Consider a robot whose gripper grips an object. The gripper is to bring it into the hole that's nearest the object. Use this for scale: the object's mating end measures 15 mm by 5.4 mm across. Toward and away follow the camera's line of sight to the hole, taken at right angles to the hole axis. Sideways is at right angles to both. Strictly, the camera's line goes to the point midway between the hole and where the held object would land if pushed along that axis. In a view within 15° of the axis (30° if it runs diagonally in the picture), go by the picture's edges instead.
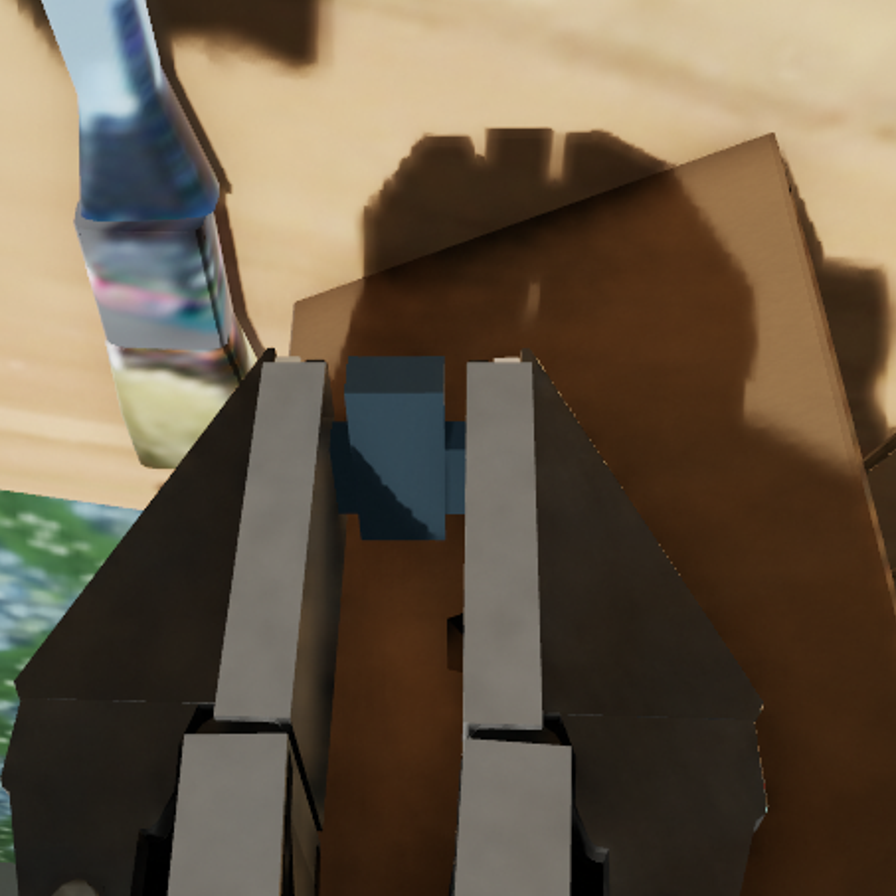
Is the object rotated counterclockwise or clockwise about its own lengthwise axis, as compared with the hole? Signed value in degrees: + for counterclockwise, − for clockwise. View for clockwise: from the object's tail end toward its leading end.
0

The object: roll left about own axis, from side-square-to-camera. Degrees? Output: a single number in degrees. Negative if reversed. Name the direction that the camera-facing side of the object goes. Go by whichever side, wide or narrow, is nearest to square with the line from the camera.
4

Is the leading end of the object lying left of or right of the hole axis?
left

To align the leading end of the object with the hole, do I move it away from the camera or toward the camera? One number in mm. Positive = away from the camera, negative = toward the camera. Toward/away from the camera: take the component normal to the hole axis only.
-1.3

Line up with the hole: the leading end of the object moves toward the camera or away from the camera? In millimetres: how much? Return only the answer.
toward, 1.3 mm

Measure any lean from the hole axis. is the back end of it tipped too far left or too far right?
right
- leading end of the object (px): (403, 520)
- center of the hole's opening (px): (516, 633)
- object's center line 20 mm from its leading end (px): (396, 398)
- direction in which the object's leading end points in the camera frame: [0.07, 0.59, 0.80]
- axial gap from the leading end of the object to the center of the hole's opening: 28.3 mm
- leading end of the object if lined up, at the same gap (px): (418, 519)
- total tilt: 24°
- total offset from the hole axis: 1.8 mm
